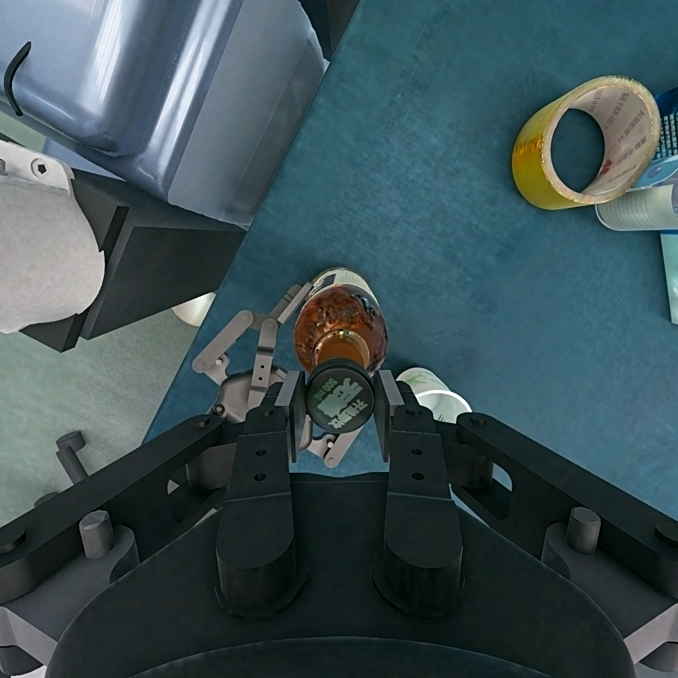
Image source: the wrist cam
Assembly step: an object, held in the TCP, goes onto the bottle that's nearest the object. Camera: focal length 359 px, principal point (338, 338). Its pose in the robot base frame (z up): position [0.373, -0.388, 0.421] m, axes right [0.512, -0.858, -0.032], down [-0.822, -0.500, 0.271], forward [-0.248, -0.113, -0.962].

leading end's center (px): (339, 389)
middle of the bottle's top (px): (340, 365)
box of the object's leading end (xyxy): [306, 357, 372, 420]
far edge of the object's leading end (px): (336, 420)
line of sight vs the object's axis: 17 degrees
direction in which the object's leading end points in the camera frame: [0.00, -0.16, 0.99]
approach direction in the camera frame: [0.03, -0.27, 0.96]
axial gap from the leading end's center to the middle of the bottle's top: 24.8 mm
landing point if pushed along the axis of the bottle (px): (340, 370)

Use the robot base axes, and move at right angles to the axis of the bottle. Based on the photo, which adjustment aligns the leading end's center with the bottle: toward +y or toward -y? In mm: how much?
1.4 mm +y

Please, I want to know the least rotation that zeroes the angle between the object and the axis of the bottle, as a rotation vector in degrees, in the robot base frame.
[2, -7, 0]

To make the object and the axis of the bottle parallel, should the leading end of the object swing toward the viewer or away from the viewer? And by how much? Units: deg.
7 degrees toward

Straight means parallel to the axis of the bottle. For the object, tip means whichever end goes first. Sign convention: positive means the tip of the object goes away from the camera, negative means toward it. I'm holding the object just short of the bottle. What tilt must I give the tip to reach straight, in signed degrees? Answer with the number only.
-7

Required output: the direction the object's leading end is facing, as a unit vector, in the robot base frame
[-0.12, -0.04, -0.99]

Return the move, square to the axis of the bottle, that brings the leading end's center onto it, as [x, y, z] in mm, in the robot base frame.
[2.1, 1.4, 0.0]

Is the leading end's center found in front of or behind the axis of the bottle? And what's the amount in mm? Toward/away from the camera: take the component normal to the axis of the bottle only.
2.5 mm behind

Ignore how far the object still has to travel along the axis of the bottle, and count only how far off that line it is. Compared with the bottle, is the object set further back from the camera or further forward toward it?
Further back

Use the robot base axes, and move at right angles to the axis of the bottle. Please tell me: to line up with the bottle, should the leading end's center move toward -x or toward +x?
+x
